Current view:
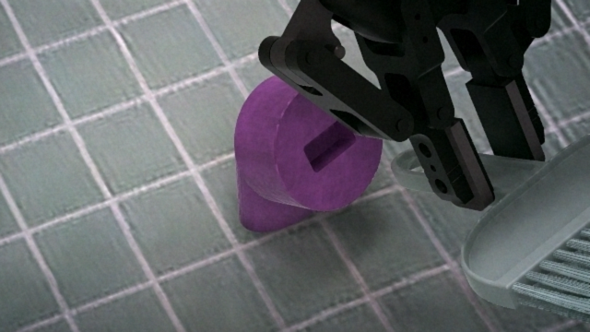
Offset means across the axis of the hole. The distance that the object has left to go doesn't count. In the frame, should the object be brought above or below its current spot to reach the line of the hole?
Above
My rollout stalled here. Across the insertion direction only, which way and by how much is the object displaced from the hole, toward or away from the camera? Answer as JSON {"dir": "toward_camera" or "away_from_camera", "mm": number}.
{"dir": "away_from_camera", "mm": 10}
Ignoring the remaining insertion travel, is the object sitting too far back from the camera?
Yes.
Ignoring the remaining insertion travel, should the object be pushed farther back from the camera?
No.
